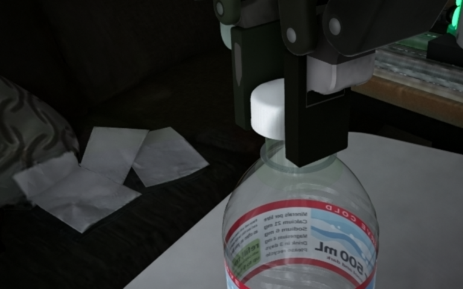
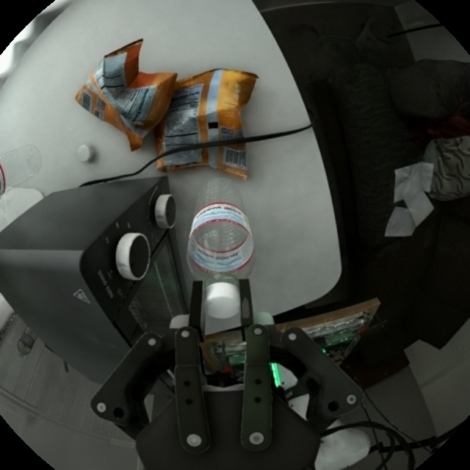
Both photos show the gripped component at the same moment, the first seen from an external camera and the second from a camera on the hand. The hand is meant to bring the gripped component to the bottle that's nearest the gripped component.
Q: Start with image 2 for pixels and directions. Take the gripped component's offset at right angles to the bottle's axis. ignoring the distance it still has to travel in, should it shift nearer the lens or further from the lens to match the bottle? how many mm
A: further from the lens, 3 mm
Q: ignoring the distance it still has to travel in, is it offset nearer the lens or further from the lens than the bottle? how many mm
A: nearer the lens, 3 mm
